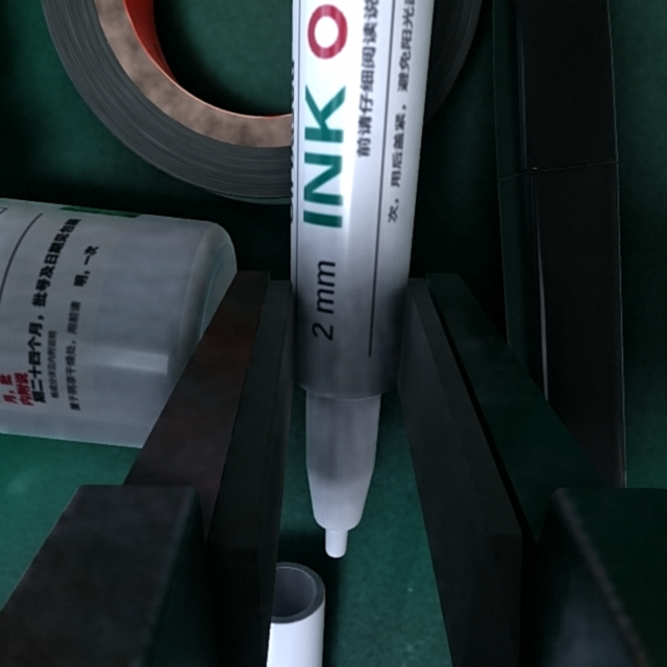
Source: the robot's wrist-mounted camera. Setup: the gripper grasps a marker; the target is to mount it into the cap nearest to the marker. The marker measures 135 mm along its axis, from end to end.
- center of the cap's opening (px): (283,590)
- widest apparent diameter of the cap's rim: 64 px
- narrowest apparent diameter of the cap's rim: 48 px
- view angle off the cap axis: 47 deg
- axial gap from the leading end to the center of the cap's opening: 13 mm
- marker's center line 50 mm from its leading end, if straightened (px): (347,239)
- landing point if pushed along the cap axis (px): (333,618)
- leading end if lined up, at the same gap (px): (283,530)

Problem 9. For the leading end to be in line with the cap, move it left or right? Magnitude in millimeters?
left, 9 mm

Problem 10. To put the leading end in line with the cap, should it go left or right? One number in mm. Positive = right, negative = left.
-9

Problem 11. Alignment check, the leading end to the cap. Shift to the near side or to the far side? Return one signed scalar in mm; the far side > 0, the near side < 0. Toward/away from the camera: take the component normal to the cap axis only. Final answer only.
6

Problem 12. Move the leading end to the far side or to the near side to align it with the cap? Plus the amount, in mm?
far side, 6 mm

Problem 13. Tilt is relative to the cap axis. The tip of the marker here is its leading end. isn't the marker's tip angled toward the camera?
no
